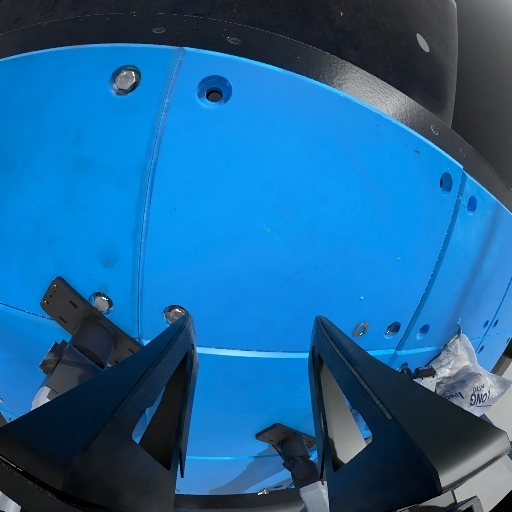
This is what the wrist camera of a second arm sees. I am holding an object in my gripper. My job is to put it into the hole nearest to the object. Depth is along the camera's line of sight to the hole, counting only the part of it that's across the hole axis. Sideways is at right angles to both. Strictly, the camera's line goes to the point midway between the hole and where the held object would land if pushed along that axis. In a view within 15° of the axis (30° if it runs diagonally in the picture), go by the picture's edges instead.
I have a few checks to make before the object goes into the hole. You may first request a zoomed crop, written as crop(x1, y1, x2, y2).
crop(350, 320, 450, 420)
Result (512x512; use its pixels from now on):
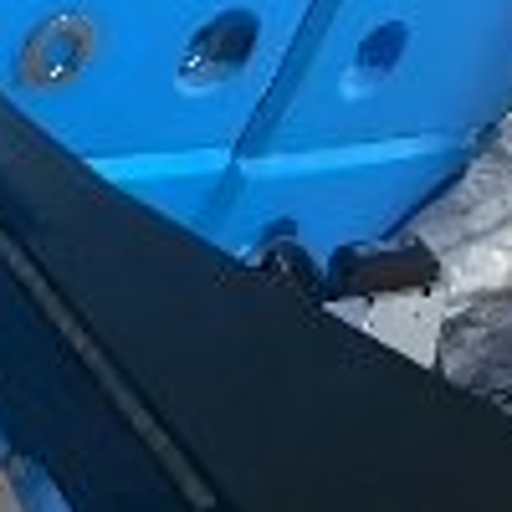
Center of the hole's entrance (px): (265, 249)
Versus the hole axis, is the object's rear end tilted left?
Yes
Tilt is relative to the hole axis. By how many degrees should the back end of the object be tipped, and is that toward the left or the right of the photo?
18°, toward the right.
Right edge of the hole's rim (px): (297, 219)
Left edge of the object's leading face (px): (237, 268)
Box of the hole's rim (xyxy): [231, 217, 297, 280]
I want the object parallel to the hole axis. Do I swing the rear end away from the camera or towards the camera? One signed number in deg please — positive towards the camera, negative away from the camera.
+2
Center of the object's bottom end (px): (265, 254)
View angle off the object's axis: 67°
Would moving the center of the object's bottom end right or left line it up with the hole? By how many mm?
Hard to tell from this view: somewhere between 3.0 mm left and 8.0 mm right. A closer look or another angle would help.
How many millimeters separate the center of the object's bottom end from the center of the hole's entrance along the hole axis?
Can't tell exactly from this far: roughly 0 to 50 mm. A closer look would help.
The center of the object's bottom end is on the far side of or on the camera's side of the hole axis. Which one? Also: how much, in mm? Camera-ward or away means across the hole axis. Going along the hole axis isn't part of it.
Can't tell exactly from this view: somewhere between 9.0 mm to the camera's side and 15.0 mm to the far side. A closer look or another angle would help.
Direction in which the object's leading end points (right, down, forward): [0.02, -0.56, 0.83]
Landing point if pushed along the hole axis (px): (260, 247)
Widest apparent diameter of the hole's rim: 86 px
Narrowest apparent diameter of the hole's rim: 35 px
